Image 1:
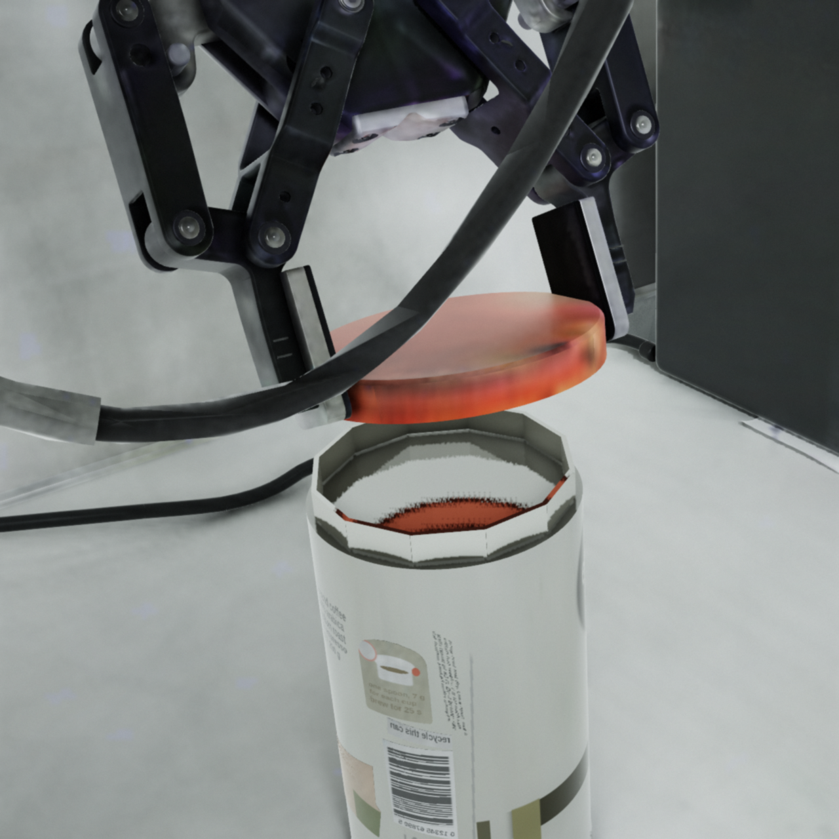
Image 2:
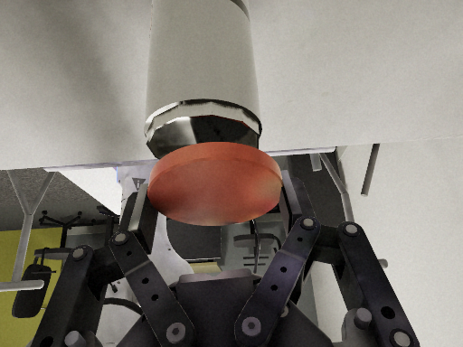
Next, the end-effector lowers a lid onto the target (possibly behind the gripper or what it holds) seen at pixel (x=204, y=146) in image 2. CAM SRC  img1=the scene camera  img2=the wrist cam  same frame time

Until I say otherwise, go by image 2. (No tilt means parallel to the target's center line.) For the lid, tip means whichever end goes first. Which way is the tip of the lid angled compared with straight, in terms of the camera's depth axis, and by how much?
Away from the camera, 10°

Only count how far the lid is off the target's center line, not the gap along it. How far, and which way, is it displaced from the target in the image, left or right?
6.4 mm right

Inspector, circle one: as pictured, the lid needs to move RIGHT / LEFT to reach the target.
Left

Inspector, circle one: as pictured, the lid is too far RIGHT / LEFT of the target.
Right
